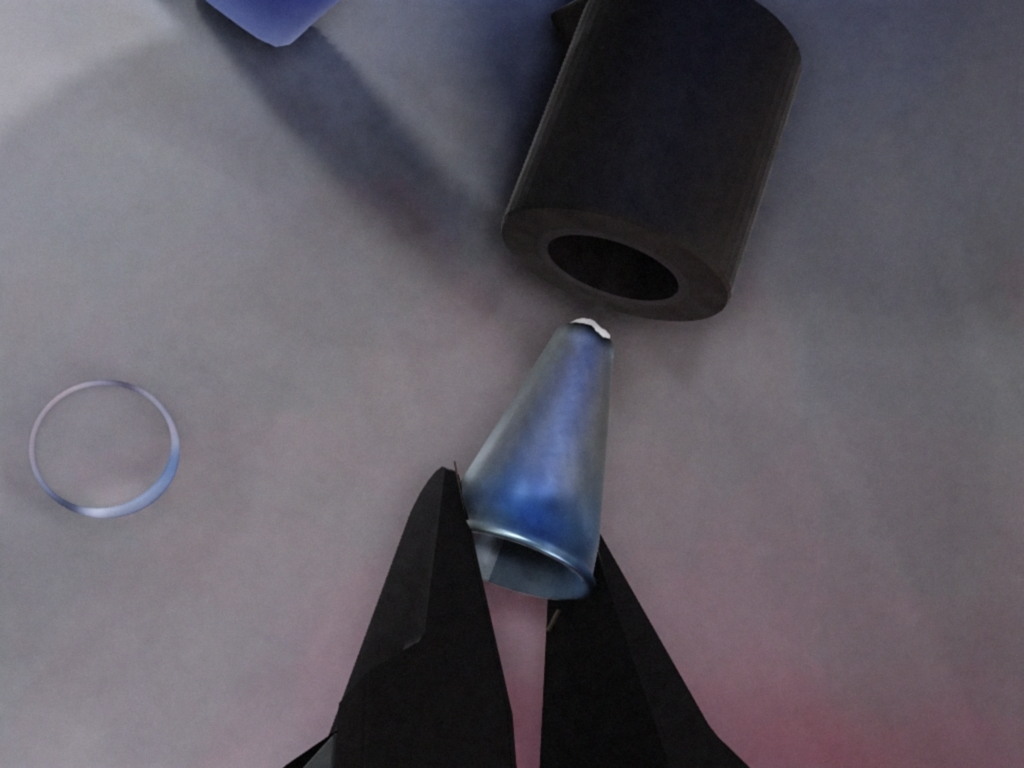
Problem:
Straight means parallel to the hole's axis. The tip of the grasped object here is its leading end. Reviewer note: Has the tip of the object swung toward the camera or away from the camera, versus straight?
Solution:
The tip has swung 12.5° away from the camera.

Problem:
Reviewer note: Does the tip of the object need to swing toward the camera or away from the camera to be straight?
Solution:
The tip needs to swing 12.5° toward the camera.

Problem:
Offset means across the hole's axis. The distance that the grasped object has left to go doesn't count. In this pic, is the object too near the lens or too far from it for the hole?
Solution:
Too near
